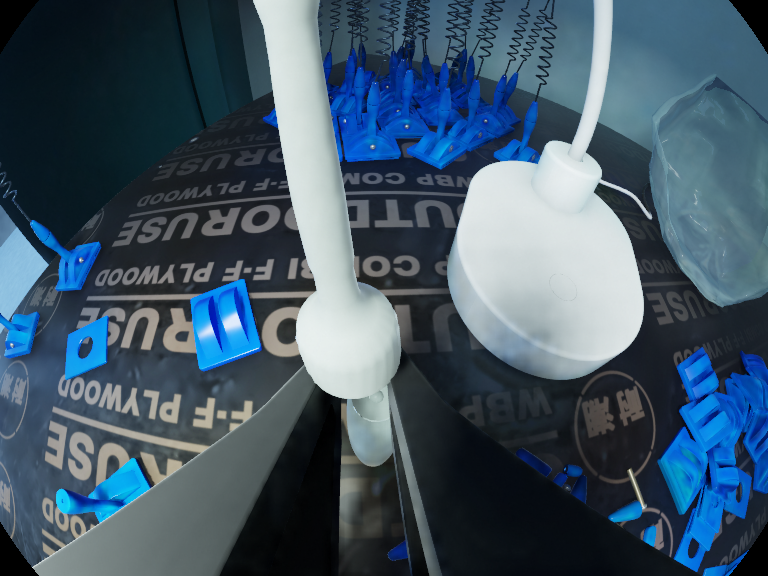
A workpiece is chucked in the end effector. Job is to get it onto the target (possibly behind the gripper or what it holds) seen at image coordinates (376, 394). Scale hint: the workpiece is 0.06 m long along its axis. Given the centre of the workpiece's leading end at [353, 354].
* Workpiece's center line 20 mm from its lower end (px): [337, 288]
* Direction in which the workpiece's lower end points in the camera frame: [0.02, 0.63, 0.78]
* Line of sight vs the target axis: 14.8°
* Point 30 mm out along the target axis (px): [379, 351]
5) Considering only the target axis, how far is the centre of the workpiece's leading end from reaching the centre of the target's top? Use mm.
Unclear from nearly end-on: probably 20 to 31 mm. A look from the side would settle it.
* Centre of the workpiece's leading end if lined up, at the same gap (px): [378, 359]
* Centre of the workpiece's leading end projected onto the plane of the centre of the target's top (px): [358, 391]
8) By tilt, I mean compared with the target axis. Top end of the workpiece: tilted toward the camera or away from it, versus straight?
Away
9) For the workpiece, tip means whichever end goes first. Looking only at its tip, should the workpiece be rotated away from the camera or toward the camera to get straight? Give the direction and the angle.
Away from the camera, 4.6°
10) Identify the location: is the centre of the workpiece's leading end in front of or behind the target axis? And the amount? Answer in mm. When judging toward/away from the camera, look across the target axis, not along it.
1.1 mm behind
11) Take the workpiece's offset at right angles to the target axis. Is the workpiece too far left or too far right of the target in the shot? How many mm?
Left, 4.9 mm
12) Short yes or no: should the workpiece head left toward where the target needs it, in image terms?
No
